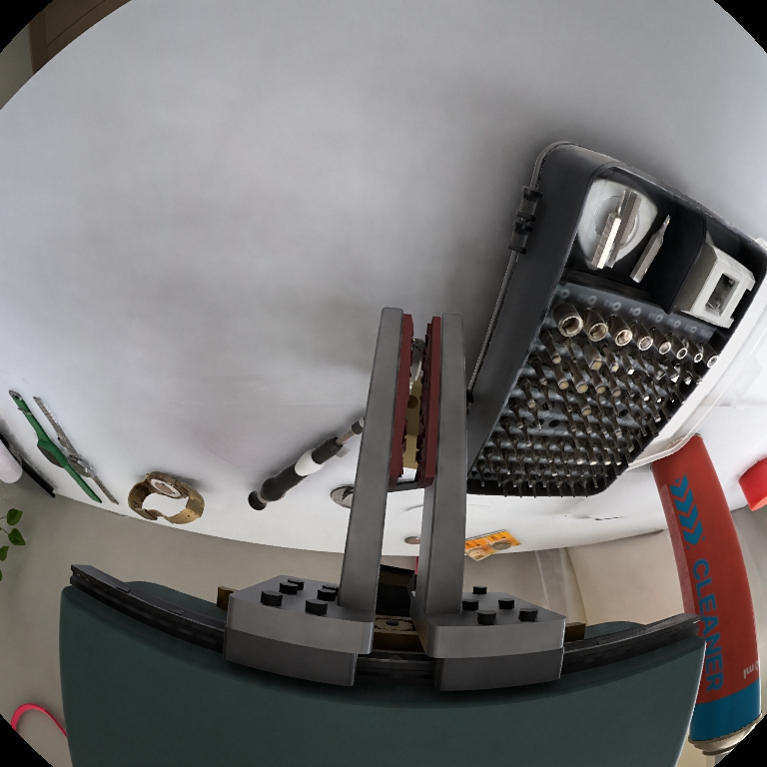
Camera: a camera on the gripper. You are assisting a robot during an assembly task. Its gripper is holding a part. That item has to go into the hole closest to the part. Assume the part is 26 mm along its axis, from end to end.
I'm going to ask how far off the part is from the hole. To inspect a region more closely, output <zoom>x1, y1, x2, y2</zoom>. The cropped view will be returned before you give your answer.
<zoom>330, 310, 440, 420</zoom>
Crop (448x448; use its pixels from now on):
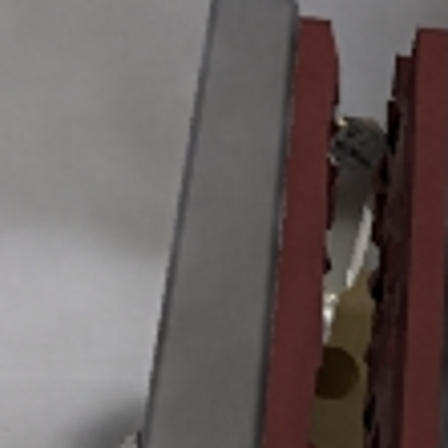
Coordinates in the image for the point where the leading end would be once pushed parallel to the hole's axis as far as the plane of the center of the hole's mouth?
(302, 368)
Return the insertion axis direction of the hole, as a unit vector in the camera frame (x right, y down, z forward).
[-0.10, 0.49, 0.86]
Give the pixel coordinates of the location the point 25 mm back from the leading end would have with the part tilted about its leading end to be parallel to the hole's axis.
(377, 148)
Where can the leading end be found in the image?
(316, 326)
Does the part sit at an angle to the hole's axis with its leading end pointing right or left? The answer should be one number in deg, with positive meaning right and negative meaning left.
+3
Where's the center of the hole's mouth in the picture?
(330, 372)
